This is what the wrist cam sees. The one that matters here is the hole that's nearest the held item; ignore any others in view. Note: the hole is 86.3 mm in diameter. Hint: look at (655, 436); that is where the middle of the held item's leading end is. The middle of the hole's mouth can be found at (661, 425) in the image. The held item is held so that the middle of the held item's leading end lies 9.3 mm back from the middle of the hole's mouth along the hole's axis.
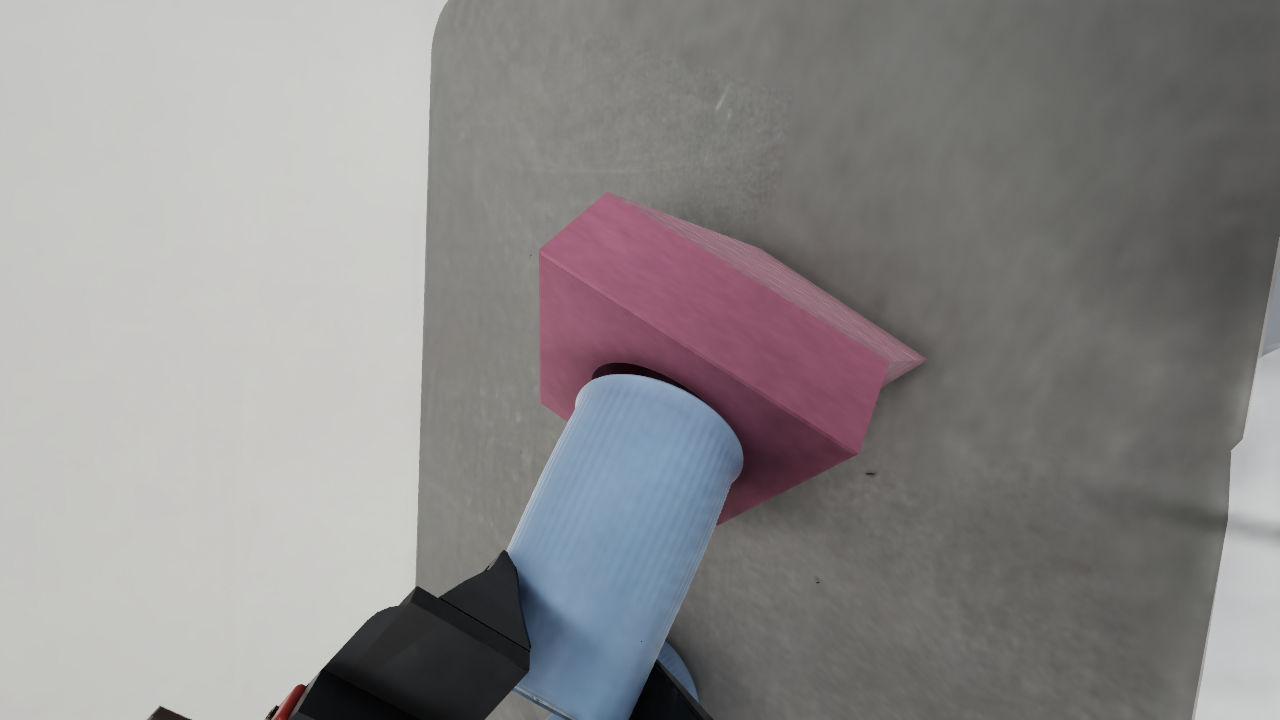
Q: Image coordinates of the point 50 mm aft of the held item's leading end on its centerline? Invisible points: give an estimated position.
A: (612, 533)
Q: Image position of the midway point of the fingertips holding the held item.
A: (568, 604)
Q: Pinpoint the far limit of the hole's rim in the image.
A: (643, 453)
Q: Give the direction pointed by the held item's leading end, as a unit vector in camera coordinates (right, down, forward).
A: [0.37, -0.67, 0.64]
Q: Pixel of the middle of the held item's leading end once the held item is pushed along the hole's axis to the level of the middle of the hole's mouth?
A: (665, 422)
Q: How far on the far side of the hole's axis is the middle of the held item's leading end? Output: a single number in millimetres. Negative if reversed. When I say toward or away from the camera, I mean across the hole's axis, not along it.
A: -5
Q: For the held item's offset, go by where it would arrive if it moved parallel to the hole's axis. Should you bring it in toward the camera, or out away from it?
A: Out away from it
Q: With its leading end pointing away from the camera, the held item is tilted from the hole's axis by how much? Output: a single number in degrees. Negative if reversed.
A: 8.2
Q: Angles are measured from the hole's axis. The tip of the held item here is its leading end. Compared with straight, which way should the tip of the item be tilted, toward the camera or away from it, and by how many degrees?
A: Toward the camera, 8.2°
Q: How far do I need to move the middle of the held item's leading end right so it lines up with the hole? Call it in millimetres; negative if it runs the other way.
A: 0
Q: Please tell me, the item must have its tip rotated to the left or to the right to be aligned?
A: To the right.
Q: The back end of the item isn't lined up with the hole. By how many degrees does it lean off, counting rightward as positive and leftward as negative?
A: +7.7°
